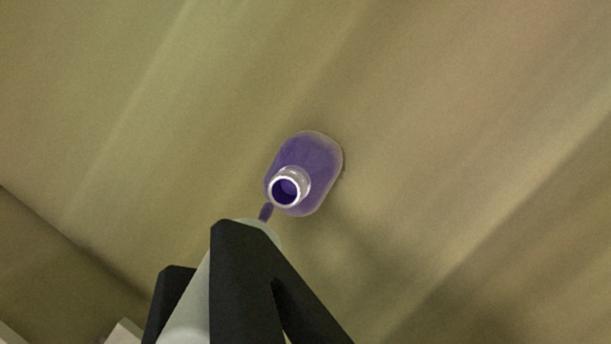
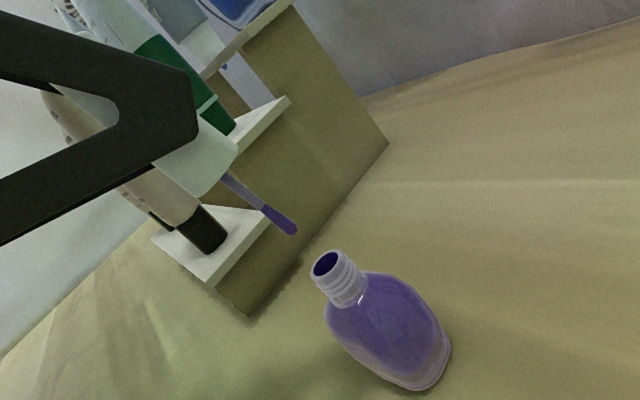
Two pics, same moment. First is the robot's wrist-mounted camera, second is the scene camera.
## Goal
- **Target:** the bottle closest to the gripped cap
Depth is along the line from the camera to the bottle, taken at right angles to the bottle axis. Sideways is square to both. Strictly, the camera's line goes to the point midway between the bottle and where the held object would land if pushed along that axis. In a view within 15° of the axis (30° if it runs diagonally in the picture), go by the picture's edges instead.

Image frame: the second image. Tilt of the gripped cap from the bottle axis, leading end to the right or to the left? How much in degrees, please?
8° right
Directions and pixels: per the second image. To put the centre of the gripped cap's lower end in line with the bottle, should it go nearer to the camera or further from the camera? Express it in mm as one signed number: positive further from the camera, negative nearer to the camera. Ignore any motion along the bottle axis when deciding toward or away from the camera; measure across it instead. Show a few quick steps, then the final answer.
The second image: leading end at (294, 231), bottle at (325, 263)
The first image: leading end at (269, 206), bottle at (284, 191)
Let g be the gap along the axis, d the offset away from the second image's camera, and s the offset to the right in the second image
s ≈ -0.1 mm
In the second image it looks 12.8 mm out along the axis: 0.86 g + 0.51 d = 12.8
In the first image it looks 6.5 mm out along the axis: 0.35 g + 0.93 d - 0.13 s = 6.5
Solving: g = 13.8 mm, d = 1.8 mm
So: -1.8
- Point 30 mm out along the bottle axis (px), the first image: (257, 218)
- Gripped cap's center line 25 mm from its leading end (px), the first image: (250, 243)
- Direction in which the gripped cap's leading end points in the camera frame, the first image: [0.11, -0.31, 0.94]
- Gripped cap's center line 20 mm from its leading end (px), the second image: (240, 189)
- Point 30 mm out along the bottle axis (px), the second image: (258, 192)
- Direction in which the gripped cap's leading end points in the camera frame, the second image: [0.70, 0.59, 0.40]
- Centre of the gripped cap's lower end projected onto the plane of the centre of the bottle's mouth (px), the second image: (322, 261)
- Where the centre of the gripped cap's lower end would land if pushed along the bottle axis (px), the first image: (280, 195)
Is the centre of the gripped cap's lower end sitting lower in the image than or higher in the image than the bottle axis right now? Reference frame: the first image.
Lower
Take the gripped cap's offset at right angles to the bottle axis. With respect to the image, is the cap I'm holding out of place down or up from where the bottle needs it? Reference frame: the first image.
down
